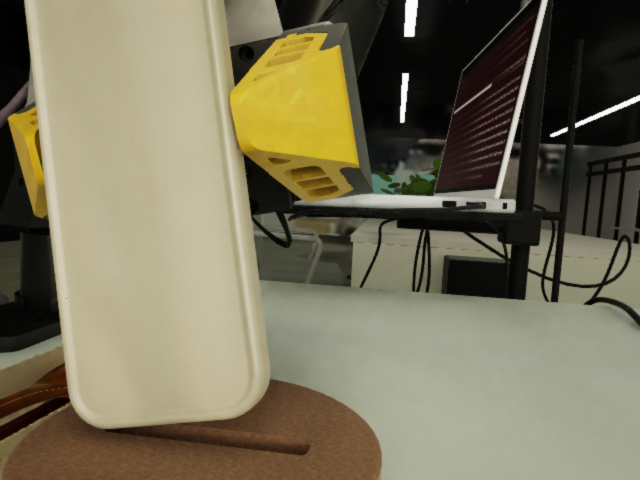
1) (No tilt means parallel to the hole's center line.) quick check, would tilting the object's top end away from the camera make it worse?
yes
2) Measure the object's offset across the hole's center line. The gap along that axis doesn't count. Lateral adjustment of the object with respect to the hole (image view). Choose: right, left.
Right
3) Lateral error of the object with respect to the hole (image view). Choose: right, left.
Left
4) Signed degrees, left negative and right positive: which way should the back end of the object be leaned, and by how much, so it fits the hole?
+9°
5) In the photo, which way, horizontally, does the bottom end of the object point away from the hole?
Right
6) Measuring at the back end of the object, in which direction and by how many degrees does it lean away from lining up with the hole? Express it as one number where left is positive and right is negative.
+9°
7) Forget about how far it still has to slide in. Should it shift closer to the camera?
No
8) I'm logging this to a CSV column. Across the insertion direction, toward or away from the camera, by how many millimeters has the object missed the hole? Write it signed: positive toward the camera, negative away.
1.8
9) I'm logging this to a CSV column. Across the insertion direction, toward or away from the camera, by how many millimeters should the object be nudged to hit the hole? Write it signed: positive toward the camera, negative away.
-1.8
